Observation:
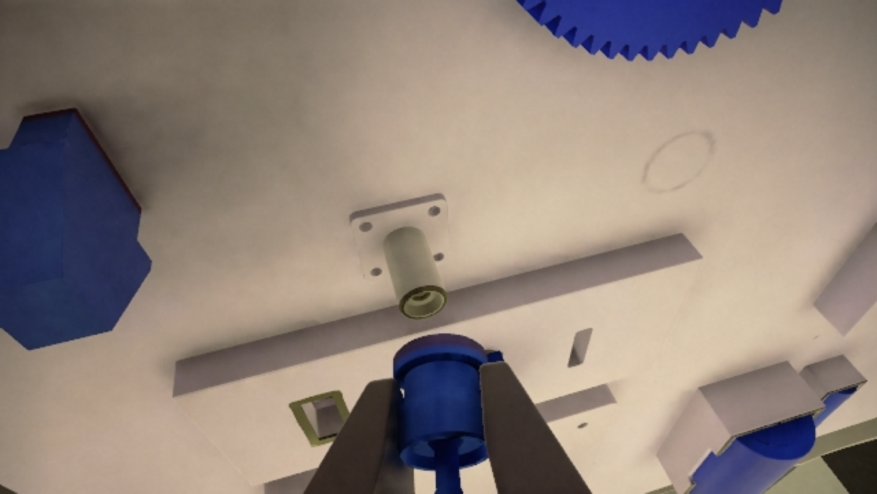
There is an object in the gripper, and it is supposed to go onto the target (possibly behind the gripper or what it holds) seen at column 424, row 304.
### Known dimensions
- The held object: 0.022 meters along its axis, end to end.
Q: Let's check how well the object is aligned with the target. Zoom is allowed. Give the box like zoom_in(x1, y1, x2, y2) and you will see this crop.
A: zoom_in(330, 164, 660, 494)
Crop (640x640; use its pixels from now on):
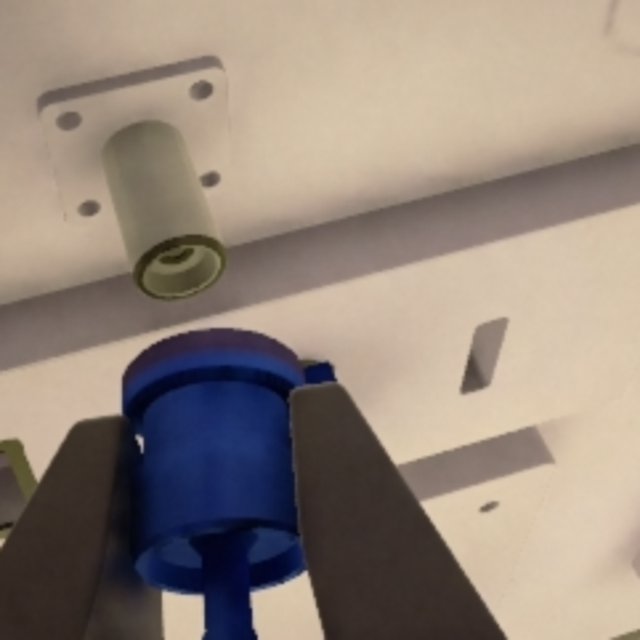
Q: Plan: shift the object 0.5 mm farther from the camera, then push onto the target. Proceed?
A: Not yet. That move goes the wrong way. Tilt the object's tail end 12.2° right, pivoting on its leading end. Move the object 0.5 mm closer to the camera. Then guide it straight on.
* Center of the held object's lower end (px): (212,373)
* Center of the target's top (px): (182,272)
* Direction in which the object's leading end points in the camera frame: [-0.06, -0.75, 0.66]
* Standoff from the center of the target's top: 10.1 mm
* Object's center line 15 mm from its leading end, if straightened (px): (268,551)
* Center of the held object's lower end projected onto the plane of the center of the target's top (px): (181,276)
